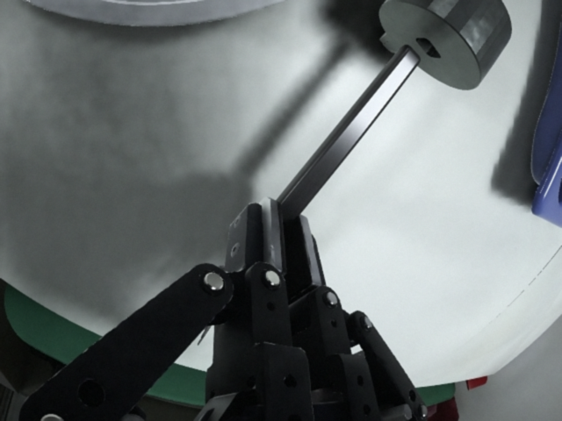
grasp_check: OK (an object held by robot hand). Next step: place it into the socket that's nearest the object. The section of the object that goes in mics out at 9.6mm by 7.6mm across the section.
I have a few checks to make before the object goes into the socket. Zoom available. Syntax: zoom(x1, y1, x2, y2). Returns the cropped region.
zoom(350, 10, 460, 120)
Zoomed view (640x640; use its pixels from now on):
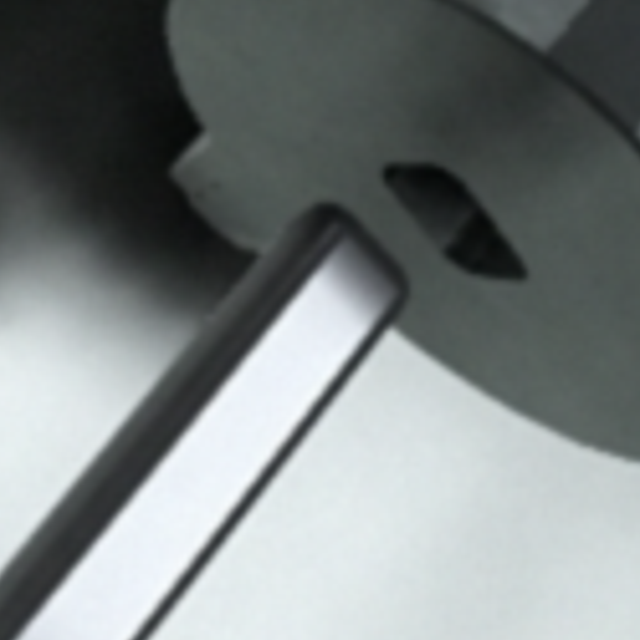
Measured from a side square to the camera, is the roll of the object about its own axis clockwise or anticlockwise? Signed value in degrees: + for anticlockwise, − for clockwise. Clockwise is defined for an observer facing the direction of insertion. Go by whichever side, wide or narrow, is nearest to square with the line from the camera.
-21.8
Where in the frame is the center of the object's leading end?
x=367, y=238
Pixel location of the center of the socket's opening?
x=453, y=221
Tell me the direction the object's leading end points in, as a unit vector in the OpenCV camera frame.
[0.58, -0.73, -0.36]
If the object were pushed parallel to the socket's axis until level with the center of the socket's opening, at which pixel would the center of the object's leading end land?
x=414, y=181
